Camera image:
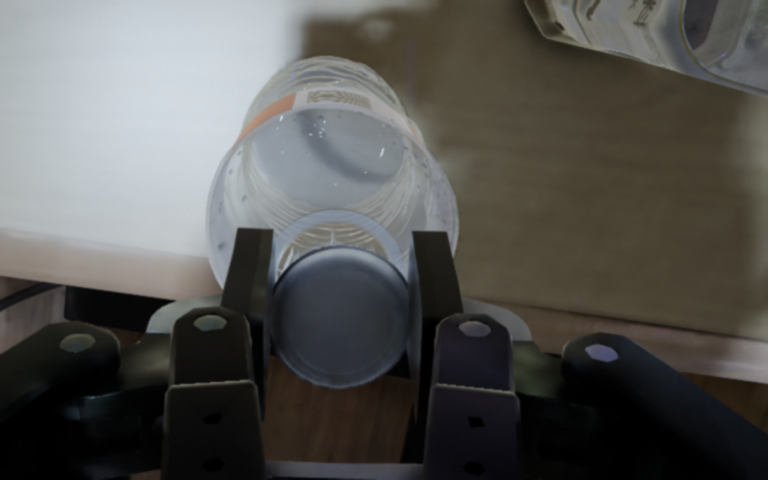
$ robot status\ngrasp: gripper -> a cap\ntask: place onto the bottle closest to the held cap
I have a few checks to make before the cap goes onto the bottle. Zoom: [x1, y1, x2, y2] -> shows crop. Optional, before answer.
[210, 220, 430, 440]
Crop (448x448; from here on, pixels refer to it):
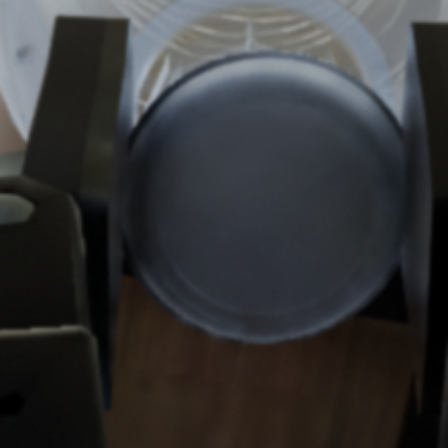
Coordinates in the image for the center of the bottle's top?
(250, 150)
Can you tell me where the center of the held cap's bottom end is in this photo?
(267, 193)
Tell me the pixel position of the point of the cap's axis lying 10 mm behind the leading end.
(269, 201)
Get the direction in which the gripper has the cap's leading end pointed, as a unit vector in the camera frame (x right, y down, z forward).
[-0.06, 0.01, 1.00]
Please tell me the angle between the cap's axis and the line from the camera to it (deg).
5 degrees
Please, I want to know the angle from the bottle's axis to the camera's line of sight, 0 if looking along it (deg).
20 degrees
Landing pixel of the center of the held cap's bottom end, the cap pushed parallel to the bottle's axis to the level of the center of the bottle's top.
(265, 151)
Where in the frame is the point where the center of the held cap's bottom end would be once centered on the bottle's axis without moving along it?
(252, 192)
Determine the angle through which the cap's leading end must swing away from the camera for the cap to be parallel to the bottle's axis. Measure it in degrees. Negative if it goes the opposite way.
-17
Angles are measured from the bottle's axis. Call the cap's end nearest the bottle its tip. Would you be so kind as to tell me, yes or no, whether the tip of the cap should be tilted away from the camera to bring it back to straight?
No
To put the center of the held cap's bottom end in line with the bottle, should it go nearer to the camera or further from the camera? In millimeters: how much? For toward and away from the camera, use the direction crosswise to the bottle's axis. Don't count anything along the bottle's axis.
0 mm
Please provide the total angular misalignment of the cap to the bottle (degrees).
17 degrees
